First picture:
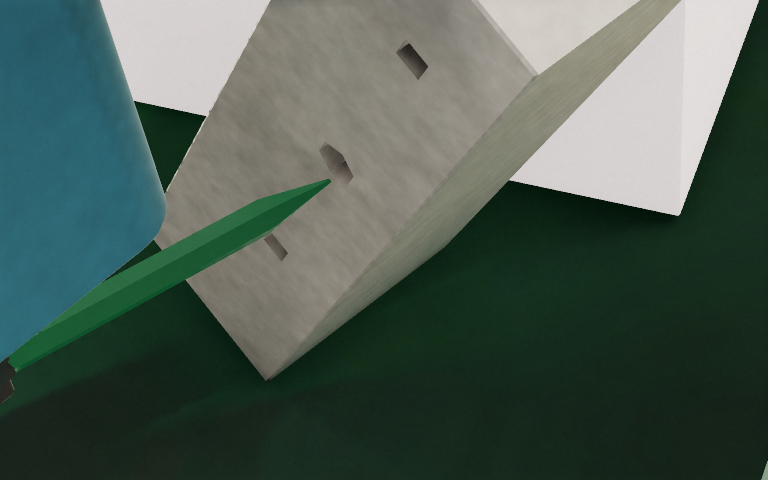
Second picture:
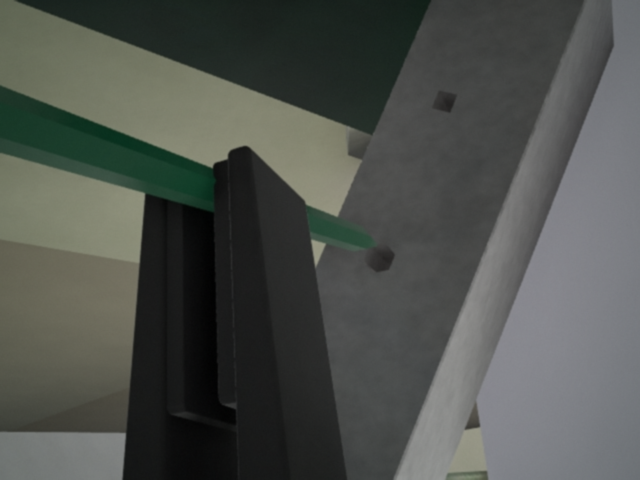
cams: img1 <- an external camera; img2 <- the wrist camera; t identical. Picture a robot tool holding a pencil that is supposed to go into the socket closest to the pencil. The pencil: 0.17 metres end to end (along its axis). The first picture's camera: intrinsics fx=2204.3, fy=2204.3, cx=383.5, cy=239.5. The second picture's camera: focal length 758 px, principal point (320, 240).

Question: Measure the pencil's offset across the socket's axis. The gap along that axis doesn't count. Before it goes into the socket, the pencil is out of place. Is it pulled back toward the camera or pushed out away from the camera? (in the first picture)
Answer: Pushed out

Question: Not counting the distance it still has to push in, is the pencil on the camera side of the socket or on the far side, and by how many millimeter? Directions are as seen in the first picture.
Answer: On the far side, 2.8 mm.

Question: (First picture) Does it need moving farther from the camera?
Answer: No.

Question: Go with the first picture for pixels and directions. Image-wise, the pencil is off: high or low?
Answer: Low

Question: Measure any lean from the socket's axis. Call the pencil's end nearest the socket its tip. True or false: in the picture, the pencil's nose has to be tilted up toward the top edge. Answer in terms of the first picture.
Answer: True

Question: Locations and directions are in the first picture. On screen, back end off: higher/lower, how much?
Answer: Higher, 6.4°

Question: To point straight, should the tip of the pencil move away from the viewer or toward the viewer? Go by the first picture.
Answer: toward

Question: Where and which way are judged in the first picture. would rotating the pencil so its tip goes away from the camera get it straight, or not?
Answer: no
